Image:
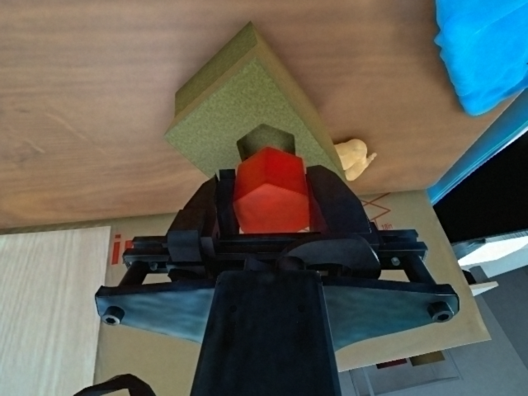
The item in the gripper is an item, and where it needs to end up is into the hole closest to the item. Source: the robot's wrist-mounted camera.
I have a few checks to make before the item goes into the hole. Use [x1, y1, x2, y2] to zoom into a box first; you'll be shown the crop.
[200, 80, 340, 220]
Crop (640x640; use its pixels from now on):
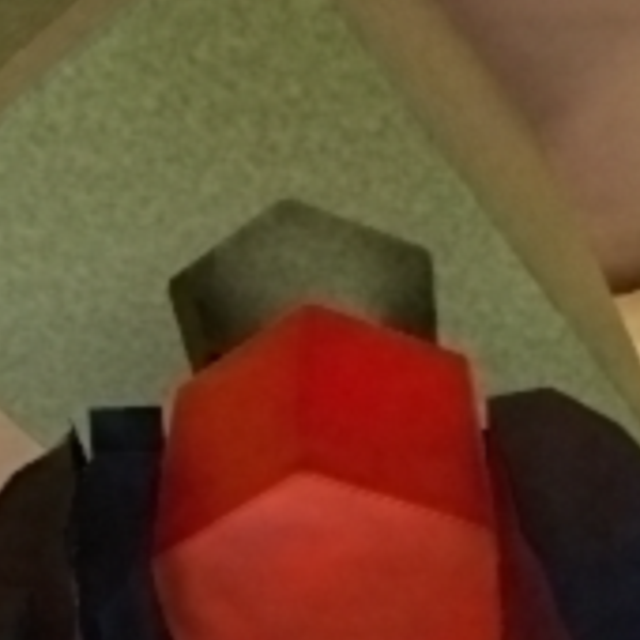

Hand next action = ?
Shift the item 3 mm left and 2 mm to the far side. Then slide it straight in.
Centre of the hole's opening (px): x=307, y=330
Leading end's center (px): x=331, y=439

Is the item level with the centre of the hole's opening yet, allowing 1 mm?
No
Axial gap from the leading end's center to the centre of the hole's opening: 24 mm
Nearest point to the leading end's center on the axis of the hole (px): x=303, y=453
